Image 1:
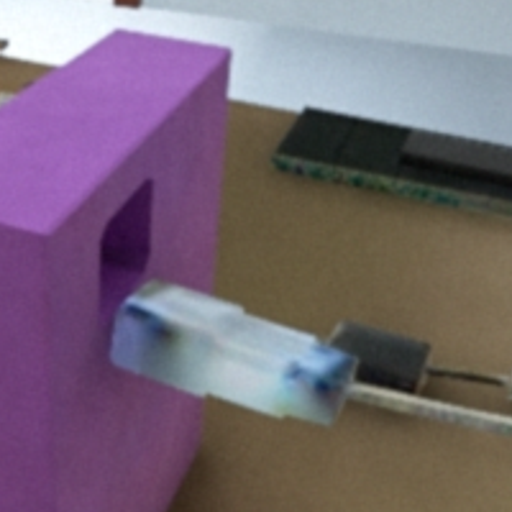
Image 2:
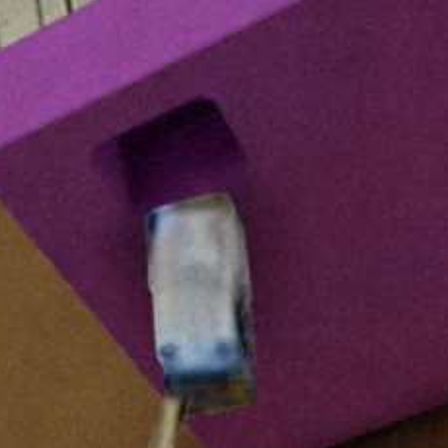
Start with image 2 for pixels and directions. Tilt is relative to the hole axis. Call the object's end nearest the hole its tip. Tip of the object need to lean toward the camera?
No
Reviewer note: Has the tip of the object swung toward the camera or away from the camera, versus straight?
The tip has swung 3° toward the camera.
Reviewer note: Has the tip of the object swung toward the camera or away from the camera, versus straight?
The tip has swung 3° toward the camera.
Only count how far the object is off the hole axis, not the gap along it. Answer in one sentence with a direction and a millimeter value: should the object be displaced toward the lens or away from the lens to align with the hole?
It should be displaced 9.5 mm toward the lens.
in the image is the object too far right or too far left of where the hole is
too far right
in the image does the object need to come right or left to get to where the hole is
left
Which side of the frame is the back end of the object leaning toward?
Left
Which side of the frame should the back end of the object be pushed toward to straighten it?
Right
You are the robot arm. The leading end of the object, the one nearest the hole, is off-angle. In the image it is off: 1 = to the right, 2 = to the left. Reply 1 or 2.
1
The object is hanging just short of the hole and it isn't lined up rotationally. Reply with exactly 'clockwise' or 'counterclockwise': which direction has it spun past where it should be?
clockwise
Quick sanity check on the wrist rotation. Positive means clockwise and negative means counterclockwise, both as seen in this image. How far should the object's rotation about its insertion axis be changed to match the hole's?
-7°
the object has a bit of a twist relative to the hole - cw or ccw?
cw
